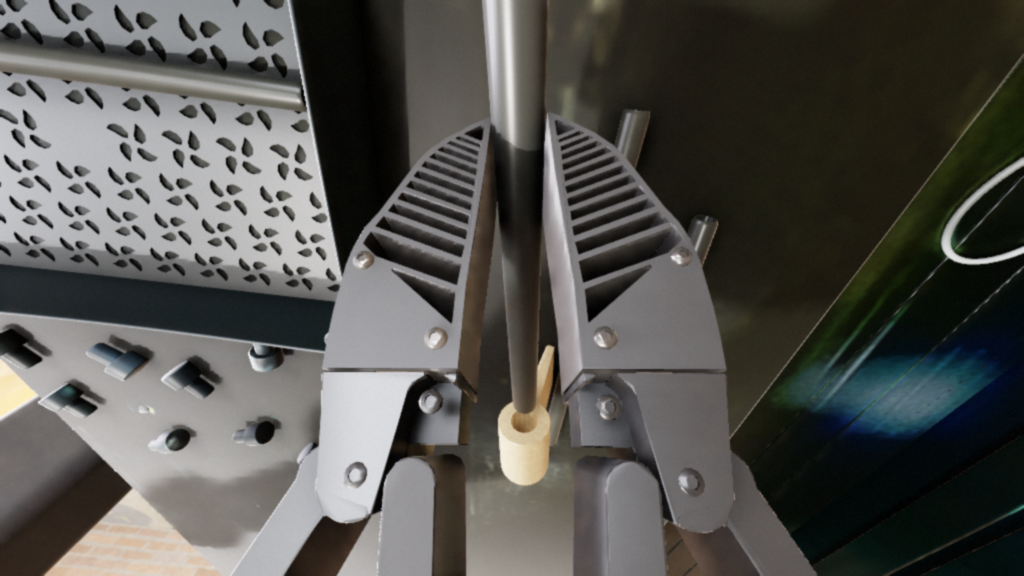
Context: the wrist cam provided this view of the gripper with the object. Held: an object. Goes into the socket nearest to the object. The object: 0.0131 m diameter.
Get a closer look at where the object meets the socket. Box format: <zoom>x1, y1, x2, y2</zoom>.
<zoom>450, 340, 600, 490</zoom>
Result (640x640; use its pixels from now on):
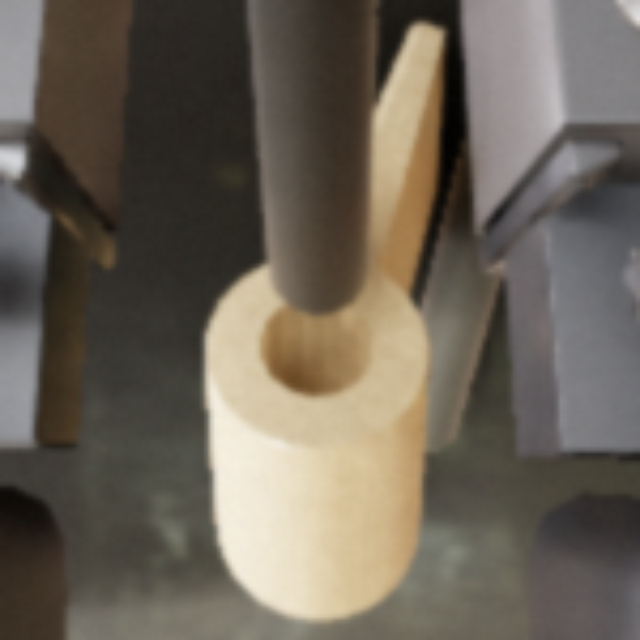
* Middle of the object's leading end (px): [318, 272]
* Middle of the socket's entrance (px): [316, 344]
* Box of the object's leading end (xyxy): [269, 227, 367, 320]
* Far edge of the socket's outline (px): [316, 295]
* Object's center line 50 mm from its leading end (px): [313, 53]
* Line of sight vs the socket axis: 36 degrees
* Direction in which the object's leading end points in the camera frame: [0.04, 0.72, 0.69]
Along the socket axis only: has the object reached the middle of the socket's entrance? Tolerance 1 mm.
No
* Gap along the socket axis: 15 mm
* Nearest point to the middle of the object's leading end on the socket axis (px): [316, 274]
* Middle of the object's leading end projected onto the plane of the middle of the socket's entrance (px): [318, 343]
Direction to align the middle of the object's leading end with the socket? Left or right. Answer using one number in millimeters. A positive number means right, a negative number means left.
0
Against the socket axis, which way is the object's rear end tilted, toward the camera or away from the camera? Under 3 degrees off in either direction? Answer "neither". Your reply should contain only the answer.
Toward
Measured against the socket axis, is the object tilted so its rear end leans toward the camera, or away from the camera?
Toward
